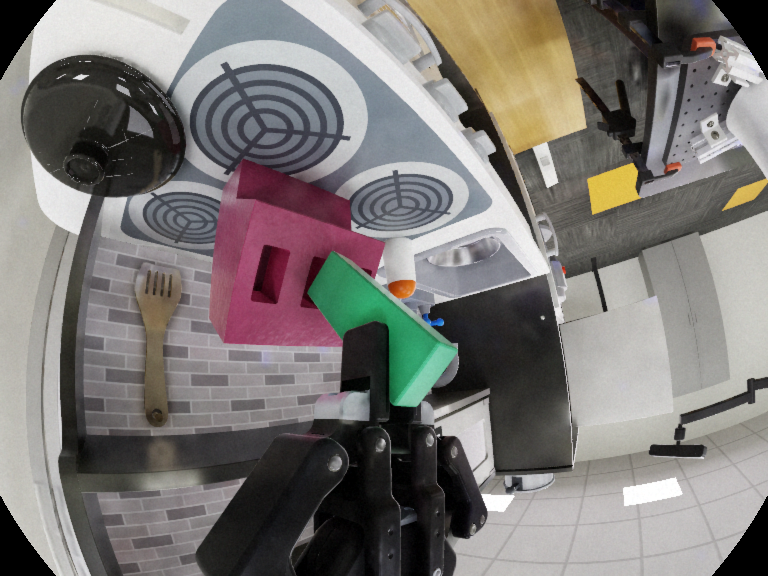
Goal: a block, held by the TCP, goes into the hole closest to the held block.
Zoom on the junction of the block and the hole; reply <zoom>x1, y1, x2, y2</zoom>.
<zoom>230, 190, 520, 480</zoom>
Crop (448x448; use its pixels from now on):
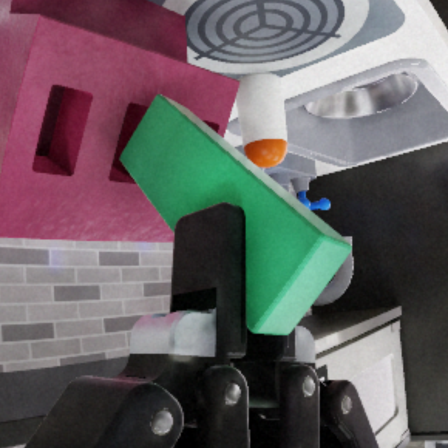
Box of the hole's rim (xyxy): [107, 101, 163, 184]
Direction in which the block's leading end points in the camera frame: [-0.52, -0.43, 0.73]
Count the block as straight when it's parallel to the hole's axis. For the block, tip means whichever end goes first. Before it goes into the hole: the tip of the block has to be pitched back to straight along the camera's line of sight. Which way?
Toward the lens
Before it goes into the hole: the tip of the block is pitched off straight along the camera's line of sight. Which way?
Away from the lens
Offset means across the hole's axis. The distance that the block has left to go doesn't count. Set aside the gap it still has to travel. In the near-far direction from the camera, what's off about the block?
It's too far from the camera.
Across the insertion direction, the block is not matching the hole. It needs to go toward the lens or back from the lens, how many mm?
Toward the lens, 1.8 mm.
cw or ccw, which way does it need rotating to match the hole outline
ccw
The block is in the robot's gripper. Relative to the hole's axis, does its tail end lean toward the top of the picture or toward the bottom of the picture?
Down
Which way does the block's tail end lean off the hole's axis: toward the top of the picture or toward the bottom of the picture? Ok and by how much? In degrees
Down, 13°
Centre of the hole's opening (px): [135, 144]
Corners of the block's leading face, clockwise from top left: [157, 91], [187, 107], [148, 171], [117, 158]
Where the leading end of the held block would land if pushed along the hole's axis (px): [146, 130]
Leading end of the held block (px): [152, 132]
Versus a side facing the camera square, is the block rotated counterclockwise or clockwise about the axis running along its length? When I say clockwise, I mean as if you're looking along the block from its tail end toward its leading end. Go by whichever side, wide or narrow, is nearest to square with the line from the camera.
Counterclockwise
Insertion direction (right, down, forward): [-0.68, -0.27, 0.68]
